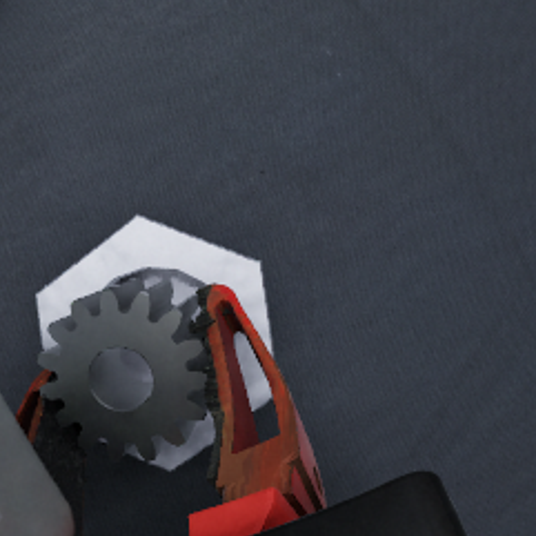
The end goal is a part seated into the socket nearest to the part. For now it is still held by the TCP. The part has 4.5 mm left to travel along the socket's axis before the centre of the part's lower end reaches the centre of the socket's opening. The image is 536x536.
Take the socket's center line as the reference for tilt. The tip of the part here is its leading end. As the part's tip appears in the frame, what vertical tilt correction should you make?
Tip tilted down
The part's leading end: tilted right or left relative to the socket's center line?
right
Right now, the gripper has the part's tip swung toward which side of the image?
Right
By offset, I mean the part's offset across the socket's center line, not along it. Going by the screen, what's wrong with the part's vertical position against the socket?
It's low
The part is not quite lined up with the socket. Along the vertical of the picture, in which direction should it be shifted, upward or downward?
Upward
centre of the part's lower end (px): (147,355)
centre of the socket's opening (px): (155,345)
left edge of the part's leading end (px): (73,351)
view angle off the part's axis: 20°
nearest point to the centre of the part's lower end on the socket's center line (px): (153,347)
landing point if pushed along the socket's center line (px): (149,353)
